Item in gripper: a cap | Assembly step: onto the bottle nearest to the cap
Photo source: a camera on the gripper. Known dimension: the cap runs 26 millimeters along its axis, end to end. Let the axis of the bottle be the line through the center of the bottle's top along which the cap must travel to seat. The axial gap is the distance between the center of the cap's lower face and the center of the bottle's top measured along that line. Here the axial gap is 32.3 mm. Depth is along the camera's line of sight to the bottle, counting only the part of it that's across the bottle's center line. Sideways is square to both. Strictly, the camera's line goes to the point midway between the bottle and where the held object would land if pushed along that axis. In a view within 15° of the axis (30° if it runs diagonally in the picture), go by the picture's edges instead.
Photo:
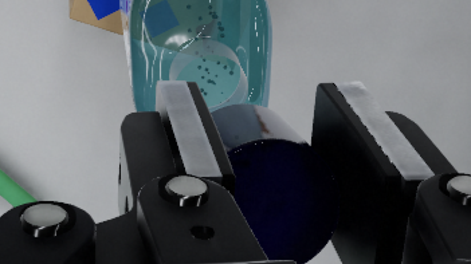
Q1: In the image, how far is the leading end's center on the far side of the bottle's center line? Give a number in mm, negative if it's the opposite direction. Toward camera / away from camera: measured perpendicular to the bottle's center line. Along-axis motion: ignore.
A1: 6.6
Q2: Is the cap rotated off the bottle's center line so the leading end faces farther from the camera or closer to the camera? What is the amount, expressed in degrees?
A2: 7 degrees farther
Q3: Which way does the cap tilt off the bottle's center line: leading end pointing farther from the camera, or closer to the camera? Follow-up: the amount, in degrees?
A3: 7 degrees farther
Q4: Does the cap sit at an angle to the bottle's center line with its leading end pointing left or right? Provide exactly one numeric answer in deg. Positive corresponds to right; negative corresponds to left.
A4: -3
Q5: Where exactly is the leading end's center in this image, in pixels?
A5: [240, 162]
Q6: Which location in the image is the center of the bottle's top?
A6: [206, 74]
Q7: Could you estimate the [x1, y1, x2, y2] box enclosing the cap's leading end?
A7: [180, 103, 301, 219]
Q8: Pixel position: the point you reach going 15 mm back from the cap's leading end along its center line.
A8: [255, 187]
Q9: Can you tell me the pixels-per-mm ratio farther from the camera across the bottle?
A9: 4.4
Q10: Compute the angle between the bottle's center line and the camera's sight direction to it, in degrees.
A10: 20
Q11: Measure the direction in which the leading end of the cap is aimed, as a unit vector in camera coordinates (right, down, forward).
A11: [0.03, -0.26, 0.96]
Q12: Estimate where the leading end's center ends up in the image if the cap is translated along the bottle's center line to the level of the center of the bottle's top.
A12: [218, 101]
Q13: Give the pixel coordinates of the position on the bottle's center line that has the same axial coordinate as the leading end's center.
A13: [227, 131]
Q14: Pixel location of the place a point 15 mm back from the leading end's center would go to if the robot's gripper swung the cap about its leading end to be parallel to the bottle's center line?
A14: [254, 197]
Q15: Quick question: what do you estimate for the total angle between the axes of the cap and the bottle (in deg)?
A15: 8
